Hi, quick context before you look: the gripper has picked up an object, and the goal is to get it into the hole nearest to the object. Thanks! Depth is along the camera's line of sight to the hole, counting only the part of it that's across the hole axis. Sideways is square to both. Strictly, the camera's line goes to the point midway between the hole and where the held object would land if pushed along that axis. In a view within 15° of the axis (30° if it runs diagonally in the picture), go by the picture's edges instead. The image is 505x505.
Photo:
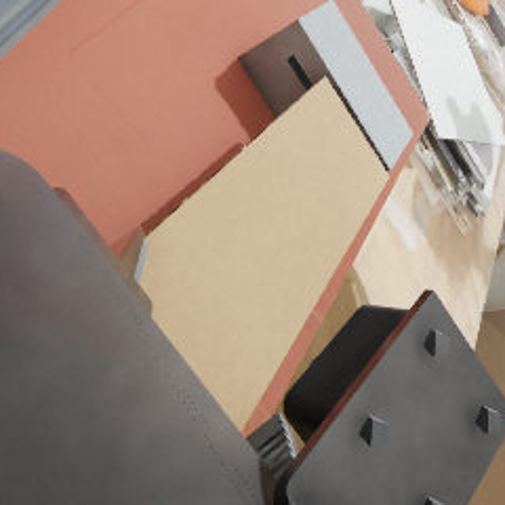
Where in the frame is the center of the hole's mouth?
[322, 108]

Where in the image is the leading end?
[356, 128]

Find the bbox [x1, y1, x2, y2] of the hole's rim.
[286, 54, 357, 160]

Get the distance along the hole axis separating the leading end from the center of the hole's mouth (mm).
7.3 mm

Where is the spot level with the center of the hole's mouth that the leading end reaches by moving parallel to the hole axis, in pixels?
[360, 122]

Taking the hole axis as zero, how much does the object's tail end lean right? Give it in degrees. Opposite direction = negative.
1
